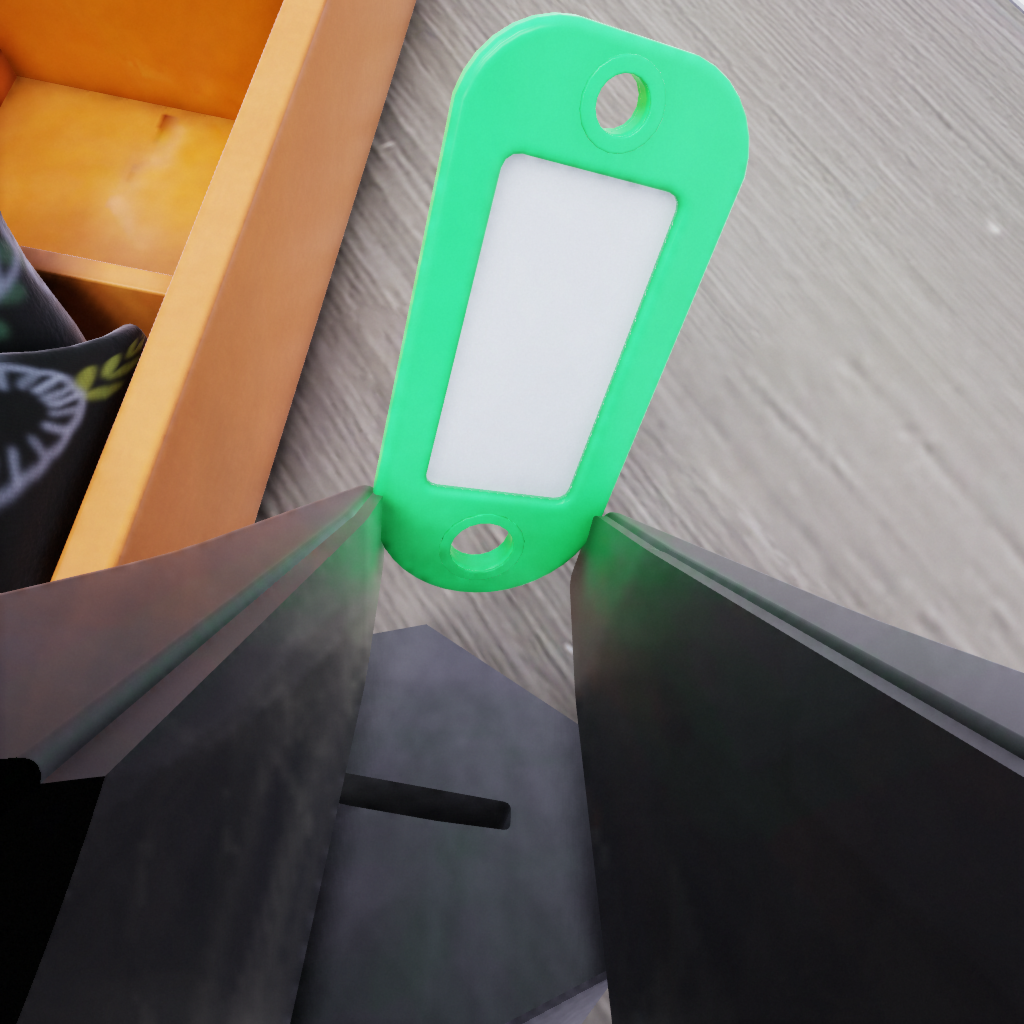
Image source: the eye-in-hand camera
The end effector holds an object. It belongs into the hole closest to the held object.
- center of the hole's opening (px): (396, 797)
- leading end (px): (465, 585)
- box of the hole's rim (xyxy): [275, 764, 510, 827]
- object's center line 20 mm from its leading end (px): (517, 420)
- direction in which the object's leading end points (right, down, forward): [-0.26, 0.78, 0.56]
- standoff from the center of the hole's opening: 14.8 mm
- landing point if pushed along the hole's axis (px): (436, 682)
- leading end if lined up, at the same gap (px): (425, 695)
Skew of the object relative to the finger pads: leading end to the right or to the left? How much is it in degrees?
7 deg left
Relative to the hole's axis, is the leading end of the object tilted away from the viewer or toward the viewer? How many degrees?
1 deg away
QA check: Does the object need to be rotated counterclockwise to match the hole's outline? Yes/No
No
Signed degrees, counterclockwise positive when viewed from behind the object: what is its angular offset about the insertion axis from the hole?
+12
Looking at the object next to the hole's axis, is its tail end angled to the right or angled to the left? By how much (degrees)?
1 deg right
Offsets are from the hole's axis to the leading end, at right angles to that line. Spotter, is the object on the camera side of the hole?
No
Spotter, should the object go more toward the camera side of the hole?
Yes
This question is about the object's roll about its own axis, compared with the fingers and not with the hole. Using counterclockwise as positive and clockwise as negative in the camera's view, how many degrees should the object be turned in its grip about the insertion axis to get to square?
-9°
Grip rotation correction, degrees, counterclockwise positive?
-9°
